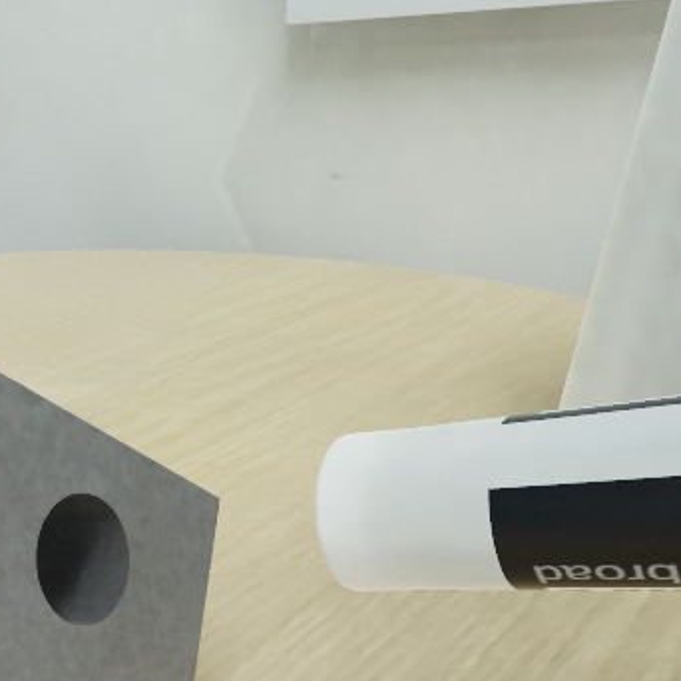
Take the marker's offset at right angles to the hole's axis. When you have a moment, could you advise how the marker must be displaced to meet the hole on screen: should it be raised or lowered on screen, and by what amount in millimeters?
Lowered, 4.3 mm
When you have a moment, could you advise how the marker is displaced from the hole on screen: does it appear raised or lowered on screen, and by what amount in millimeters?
Raised, 4.3 mm
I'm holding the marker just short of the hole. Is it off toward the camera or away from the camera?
It's off away from the camera.
